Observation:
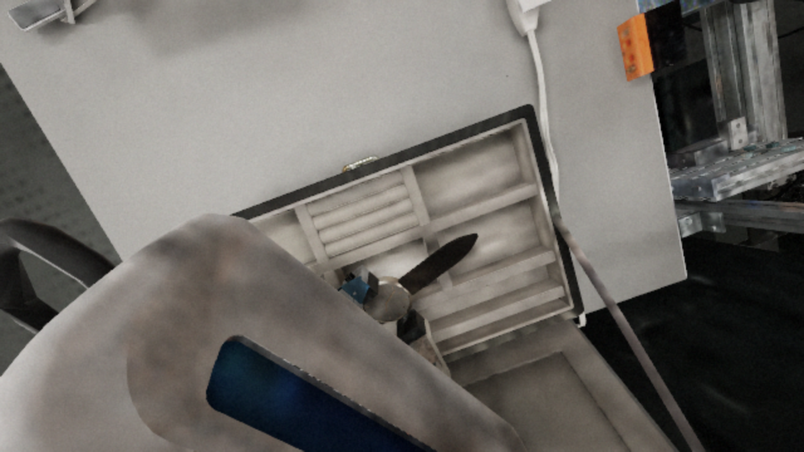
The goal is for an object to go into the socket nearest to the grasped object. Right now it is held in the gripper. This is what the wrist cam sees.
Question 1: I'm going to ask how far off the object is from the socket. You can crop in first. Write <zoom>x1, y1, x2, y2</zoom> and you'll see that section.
<zoom>300, 210, 510, 420</zoom>
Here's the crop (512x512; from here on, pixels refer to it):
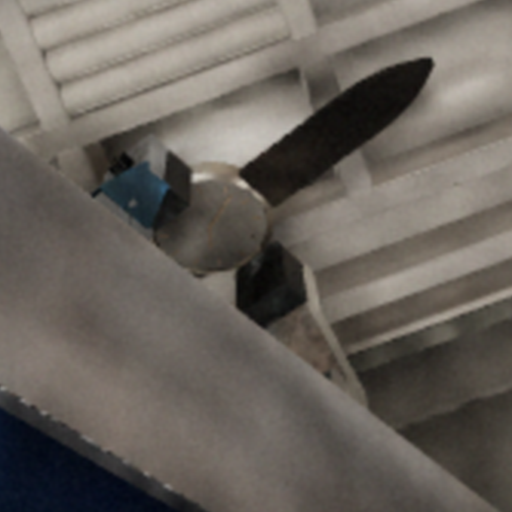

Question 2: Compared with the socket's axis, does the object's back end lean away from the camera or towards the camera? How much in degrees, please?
Away, 15°

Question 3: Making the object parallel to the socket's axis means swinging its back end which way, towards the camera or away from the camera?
Towards

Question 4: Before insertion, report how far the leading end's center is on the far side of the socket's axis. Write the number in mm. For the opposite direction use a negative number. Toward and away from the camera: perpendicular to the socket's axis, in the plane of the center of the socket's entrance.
6.1

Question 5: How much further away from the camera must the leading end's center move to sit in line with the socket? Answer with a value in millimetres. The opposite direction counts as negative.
-6.1

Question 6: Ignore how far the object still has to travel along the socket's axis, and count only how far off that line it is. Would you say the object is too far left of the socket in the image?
Yes

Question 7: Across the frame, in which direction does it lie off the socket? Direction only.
left
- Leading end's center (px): (210,208)
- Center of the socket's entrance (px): (218,172)
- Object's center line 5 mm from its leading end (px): (210,220)
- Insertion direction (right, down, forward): [-0.05, -0.17, 0.98]
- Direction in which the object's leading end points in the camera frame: [-0.05, -0.41, 0.91]
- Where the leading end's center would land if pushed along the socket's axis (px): (210,192)
